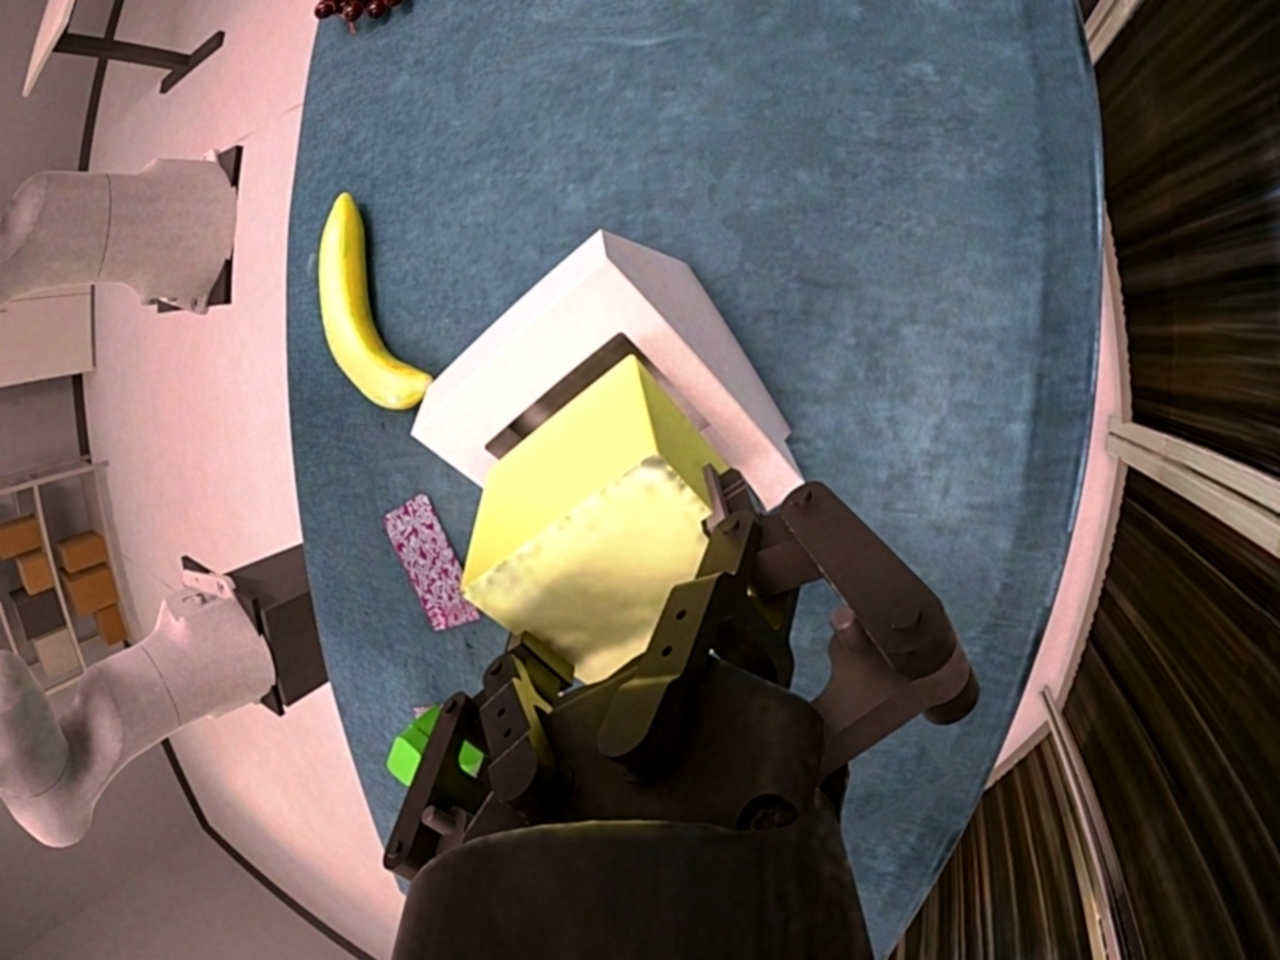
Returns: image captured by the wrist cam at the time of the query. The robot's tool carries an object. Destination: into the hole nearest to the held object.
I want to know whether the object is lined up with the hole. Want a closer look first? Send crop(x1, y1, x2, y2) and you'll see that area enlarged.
crop(320, 350, 770, 800)
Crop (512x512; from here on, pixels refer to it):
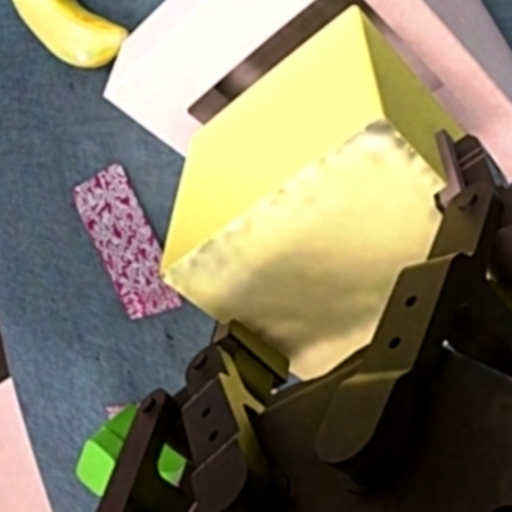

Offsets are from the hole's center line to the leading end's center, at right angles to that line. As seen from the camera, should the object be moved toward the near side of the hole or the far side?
near

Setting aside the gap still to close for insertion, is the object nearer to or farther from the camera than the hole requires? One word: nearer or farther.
farther

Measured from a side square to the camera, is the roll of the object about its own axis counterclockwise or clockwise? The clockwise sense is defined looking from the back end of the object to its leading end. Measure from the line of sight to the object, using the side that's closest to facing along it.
counterclockwise

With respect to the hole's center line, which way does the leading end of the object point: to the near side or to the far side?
far side

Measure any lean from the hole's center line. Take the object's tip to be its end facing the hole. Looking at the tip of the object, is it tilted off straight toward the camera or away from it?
Away

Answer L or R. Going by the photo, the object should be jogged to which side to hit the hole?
L

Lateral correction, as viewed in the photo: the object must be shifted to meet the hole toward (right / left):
Left

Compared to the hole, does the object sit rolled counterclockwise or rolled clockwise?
clockwise

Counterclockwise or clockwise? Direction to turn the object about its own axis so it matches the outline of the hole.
counterclockwise
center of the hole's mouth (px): (330, 111)
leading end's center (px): (338, 143)
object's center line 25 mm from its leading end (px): (342, 186)
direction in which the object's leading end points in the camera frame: [-0.09, -0.52, 0.85]
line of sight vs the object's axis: 31.5 degrees
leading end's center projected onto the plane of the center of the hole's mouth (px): (335, 119)
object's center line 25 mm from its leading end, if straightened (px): (344, 194)
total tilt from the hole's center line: 7.7 degrees
